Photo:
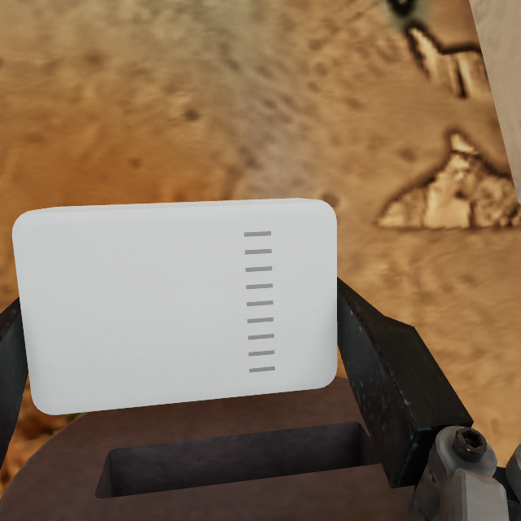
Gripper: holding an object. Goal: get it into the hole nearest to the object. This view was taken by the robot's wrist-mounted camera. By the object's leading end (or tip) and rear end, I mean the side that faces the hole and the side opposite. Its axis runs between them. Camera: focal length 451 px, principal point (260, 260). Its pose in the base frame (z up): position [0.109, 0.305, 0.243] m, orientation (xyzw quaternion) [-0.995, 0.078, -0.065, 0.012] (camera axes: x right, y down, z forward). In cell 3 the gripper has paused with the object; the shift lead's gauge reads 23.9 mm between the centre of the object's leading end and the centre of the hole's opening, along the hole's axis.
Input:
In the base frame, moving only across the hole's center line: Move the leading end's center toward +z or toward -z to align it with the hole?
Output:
-z
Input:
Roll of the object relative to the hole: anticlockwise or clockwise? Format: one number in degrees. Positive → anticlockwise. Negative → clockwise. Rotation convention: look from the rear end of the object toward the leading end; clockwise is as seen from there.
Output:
1
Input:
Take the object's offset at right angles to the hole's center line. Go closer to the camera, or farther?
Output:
Farther.
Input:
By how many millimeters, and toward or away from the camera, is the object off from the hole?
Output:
1.0 mm toward the camera.
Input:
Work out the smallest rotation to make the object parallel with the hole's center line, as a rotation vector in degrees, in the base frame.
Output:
[1, 0, 1]
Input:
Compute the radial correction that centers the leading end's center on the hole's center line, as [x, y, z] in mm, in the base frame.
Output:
[13.0, -1.0, -0.8]
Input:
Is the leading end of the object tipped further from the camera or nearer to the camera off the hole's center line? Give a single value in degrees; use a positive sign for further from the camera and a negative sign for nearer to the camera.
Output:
-1
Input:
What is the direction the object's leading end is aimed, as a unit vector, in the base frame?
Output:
[-0.10, -0.98, -0.19]
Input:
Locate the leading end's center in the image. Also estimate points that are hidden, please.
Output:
(192, 386)
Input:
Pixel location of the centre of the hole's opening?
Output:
(241, 455)
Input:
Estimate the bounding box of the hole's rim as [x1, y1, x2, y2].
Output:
[92, 421, 387, 500]
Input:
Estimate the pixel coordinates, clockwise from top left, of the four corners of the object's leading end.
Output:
(63, 383), (311, 360), (332, 389), (40, 419)
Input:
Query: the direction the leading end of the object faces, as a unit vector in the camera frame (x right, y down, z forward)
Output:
[0.03, 0.99, 0.16]
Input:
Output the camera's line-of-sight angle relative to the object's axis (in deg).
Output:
66
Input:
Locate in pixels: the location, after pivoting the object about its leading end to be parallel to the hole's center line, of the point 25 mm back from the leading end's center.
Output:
(186, 301)
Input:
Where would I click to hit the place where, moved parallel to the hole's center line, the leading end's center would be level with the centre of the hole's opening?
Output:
(198, 462)
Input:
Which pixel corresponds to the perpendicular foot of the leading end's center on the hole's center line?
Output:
(238, 381)
